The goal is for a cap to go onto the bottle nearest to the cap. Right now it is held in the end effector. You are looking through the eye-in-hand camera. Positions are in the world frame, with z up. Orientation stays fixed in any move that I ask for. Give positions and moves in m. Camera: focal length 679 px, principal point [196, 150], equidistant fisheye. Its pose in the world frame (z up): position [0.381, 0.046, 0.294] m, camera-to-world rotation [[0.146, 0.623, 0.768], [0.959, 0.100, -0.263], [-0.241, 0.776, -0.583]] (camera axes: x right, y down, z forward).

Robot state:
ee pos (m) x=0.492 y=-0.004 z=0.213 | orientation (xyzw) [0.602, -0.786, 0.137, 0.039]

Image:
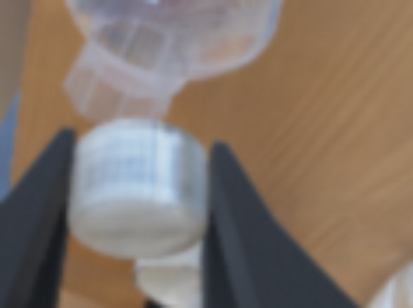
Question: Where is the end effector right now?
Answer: x=0.492 y=-0.004 z=0.213
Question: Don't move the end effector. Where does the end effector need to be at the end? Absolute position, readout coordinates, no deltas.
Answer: x=0.492 y=-0.004 z=0.213
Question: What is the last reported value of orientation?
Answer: [0.602, -0.786, 0.137, 0.039]
